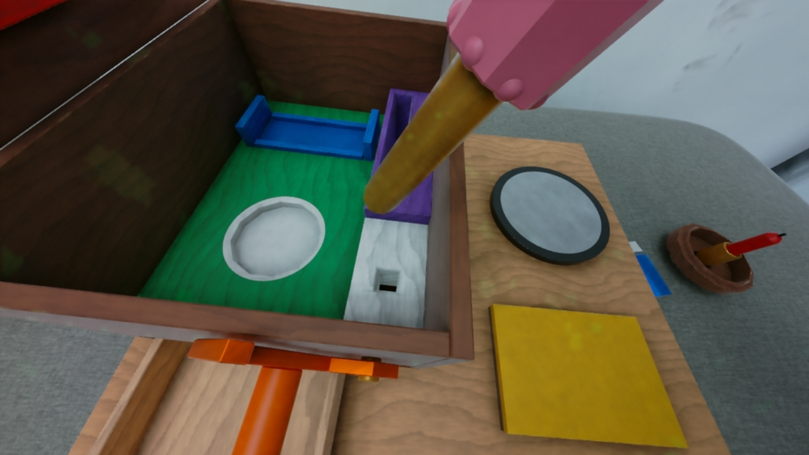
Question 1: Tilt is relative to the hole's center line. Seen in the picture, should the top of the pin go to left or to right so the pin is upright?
left

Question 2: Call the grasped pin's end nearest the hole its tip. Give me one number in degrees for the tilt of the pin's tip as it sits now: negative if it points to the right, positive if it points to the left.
+24.4°

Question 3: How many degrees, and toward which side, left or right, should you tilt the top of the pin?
24.4 degrees, left

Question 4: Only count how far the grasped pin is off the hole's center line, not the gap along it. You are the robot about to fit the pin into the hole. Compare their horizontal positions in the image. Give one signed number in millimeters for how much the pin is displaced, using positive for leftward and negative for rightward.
+3.1 mm

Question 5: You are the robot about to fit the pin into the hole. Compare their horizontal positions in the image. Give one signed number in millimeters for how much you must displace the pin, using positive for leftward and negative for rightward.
-3.1 mm

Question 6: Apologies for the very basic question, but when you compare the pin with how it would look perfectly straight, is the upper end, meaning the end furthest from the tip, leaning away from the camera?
No

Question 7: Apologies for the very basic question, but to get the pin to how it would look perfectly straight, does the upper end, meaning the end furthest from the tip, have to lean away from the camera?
Yes

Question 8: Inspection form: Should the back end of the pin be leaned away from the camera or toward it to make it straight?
The back end should be leaned 6.6° away from the camera.
